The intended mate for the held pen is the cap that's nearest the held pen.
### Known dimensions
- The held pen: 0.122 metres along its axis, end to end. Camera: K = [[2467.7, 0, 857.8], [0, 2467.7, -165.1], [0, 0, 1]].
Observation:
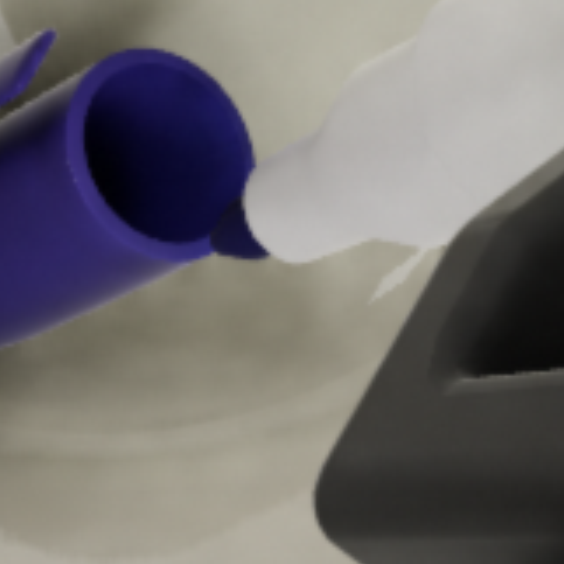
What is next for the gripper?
Move the held pen 7.2 mm toward the top of the picture and 5.3 mm to the far side. Then guide it straight in.
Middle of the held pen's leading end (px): (217, 244)
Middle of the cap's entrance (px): (165, 152)
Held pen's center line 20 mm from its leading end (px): (416, 148)
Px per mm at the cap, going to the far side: 11.5
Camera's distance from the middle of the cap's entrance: 18.0 cm
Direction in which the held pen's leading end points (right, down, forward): [-0.76, 0.38, 0.53]
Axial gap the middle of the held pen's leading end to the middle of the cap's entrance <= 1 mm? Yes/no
No
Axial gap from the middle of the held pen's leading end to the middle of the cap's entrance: 6.7 mm
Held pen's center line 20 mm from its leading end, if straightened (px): (413, 148)
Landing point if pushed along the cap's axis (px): (158, 273)
